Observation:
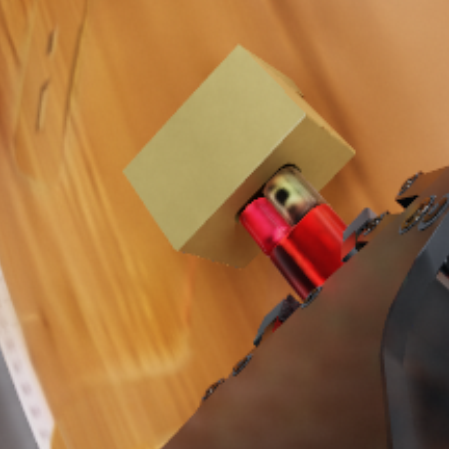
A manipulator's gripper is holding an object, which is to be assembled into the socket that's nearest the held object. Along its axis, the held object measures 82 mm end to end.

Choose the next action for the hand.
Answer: Tilt the object's rear end 7° away from the camera, pivoting on its leading end. Shift the object 2.0 mm away from the camera. Then push it straight in.
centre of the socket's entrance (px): (268, 195)
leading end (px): (267, 194)
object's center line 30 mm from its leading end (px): (330, 269)
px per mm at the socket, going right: 3.6

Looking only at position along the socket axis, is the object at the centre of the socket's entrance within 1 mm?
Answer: yes
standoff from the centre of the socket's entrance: 0.8 mm
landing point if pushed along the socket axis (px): (266, 192)
